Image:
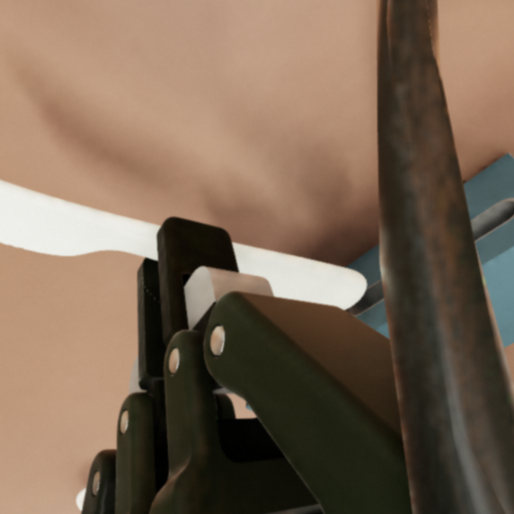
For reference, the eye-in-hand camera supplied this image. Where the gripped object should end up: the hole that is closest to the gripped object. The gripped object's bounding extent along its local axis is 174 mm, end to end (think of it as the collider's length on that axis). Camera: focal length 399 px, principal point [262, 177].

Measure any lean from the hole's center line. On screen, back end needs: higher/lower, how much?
Higher, 16°
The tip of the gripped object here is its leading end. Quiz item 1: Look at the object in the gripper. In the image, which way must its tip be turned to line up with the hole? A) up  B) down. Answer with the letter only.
B
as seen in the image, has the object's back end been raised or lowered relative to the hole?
it's been lowered.
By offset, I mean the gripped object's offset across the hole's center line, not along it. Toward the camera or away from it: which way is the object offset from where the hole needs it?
Toward
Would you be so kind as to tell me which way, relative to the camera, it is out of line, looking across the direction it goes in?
Toward the camera
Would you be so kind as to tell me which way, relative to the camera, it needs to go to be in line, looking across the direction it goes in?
Away from the camera
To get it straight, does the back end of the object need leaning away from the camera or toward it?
Away from the camera
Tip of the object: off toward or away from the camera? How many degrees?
Away, 8°
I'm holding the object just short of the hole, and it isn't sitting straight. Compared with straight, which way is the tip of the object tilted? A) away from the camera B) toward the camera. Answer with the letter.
A
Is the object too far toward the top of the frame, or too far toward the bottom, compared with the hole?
Too far toward the bottom
